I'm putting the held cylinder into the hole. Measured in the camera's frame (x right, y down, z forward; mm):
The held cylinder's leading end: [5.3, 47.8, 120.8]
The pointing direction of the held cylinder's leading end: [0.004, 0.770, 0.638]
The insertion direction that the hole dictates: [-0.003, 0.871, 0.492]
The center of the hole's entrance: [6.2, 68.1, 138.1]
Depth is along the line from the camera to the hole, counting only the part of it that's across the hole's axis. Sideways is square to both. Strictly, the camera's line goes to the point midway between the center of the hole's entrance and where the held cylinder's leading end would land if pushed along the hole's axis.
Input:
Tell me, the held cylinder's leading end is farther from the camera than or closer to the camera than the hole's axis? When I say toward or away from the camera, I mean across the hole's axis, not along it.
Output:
Closer
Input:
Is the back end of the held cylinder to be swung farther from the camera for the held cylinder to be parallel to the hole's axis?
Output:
Yes
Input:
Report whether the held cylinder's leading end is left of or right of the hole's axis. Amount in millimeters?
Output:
Left, 1 mm
